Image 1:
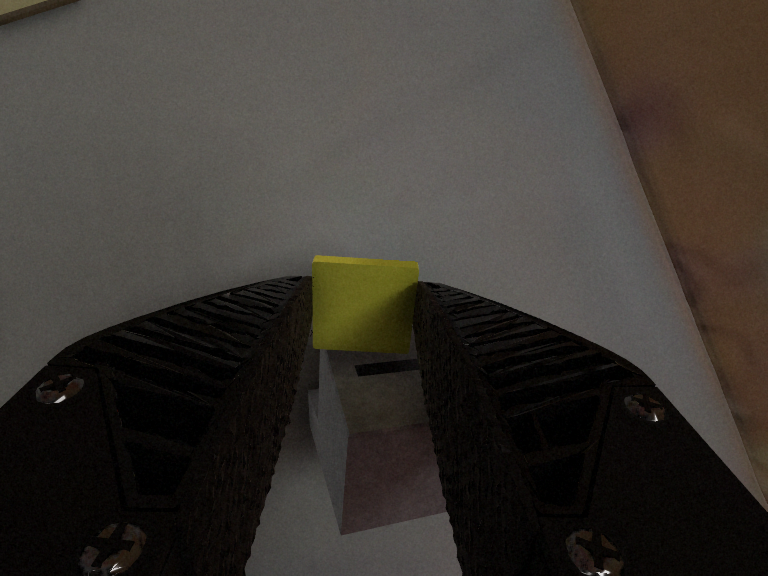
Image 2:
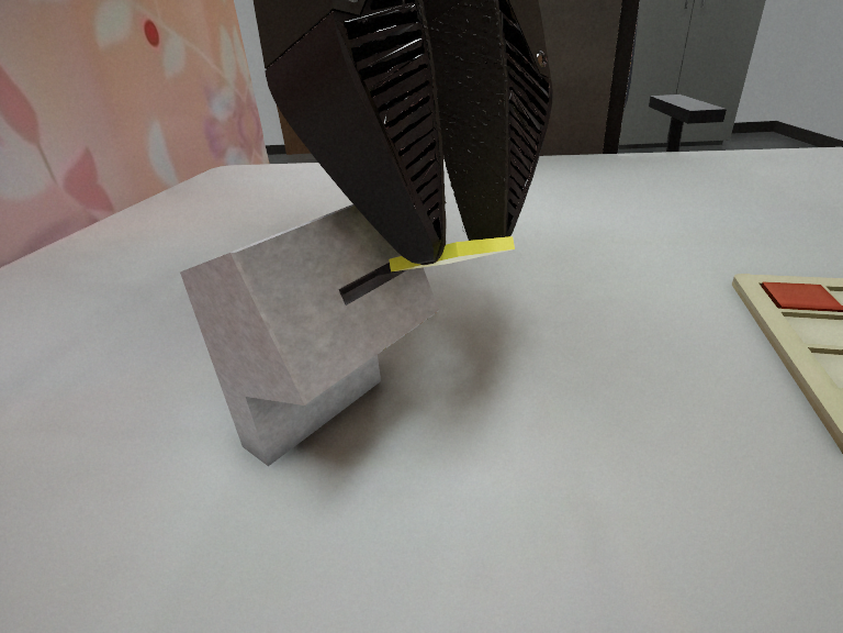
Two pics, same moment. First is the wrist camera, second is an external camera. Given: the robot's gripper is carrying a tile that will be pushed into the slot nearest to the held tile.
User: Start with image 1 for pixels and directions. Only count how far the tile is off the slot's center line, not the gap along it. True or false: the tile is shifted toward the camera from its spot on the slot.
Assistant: True
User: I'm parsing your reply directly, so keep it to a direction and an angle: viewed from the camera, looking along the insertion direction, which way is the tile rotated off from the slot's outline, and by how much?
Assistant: clockwise 16°
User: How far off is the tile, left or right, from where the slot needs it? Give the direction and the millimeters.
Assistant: 11.7 mm left
